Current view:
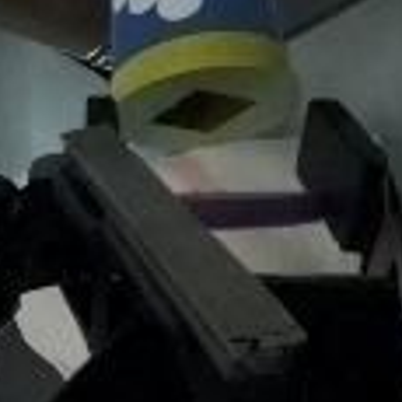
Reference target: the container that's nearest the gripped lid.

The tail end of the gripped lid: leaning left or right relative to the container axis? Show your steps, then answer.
Leading end at [214, 195]
10 mm back along its center line: [215, 237]
If it were straight, that would be at [219, 236]
The difference has a component of 4.1 px left
At about 4.32 px/mm, that's 4.1 / 4.32 = 0.9 mm
Its tail end leans asin(0.9 / 10) = 5° that way, so its leading end points right
So: left

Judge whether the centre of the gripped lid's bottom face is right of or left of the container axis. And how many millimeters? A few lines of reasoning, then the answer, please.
Leading end at [214, 195], container at [202, 113]
Gap along the axis ≈ 22.0 mm
Pushed straight on, it lands at [203, 111]
Its miss has a component of 1.4 px right
Scale that way ≈ 4.11 px/mm
Offset = 1.4 / 4.11 = 0.3 mm
So: 0.3 mm right

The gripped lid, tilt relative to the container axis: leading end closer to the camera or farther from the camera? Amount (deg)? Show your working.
If it were straight, the gripped lid would be seen about 73° from end-on
It's seen about 92° from end-on
Its tail end leans 92 - 73 = 19° farther from the camera, so its leading end points closer to the camera
So: 19 degrees closer

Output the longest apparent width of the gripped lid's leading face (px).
223

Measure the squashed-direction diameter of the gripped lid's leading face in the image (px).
7

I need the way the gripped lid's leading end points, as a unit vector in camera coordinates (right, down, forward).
[-0.04, -1.00, -0.05]

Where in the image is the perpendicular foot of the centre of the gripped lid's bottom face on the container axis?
[213, 197]
